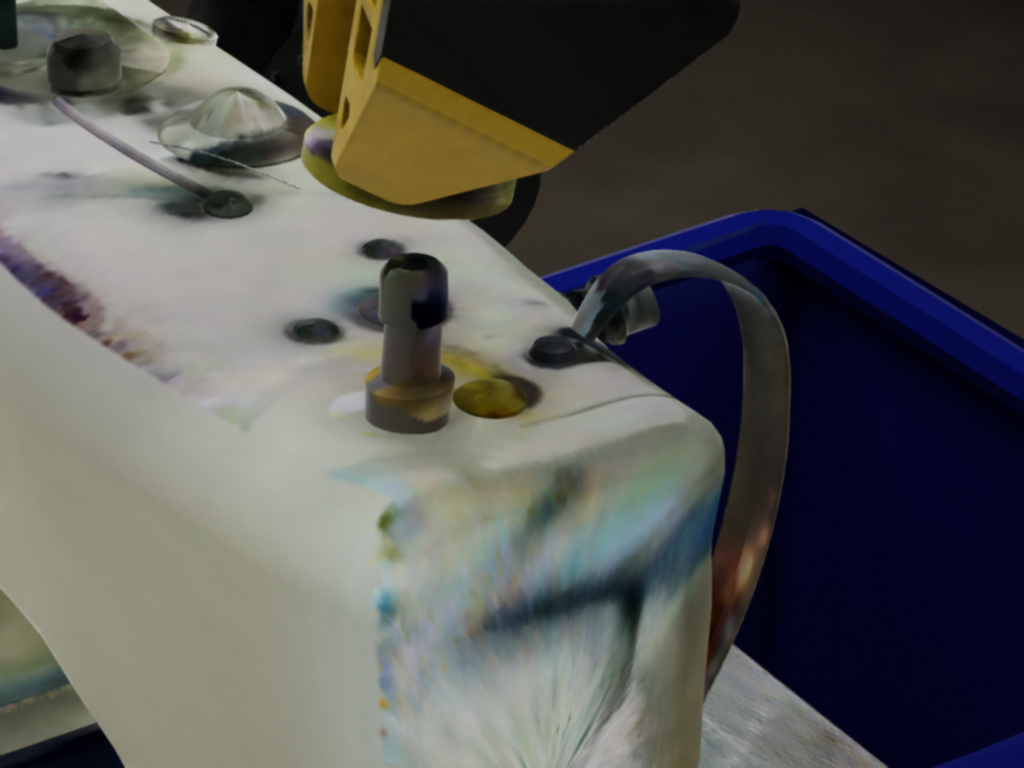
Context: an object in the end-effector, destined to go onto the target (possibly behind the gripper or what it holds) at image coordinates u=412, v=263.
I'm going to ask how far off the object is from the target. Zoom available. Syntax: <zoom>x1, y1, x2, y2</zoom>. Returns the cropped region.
<zoom>300, 70, 580, 350</zoom>
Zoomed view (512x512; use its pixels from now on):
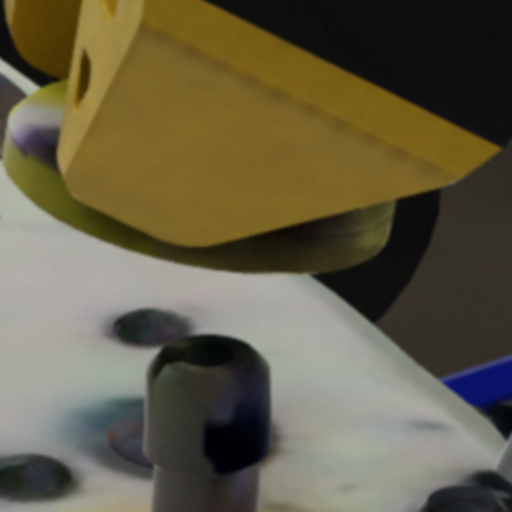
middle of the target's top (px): x=206, y=353
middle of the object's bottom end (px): x=195, y=198
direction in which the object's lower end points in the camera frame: [-0.19, 0.88, 0.43]
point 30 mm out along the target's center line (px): x=207, y=62
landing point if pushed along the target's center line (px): x=195, y=344

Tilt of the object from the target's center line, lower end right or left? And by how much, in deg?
left, 10 deg

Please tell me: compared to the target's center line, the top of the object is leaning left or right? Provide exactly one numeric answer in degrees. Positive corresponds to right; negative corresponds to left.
10

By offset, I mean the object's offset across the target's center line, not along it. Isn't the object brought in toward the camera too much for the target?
No

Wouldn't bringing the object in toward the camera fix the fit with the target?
Yes

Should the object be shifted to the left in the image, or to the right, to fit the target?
It should be shifted to the right.

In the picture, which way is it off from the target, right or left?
left

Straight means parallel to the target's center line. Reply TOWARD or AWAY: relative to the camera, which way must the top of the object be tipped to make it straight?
TOWARD

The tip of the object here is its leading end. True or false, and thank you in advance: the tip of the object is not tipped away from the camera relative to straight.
True
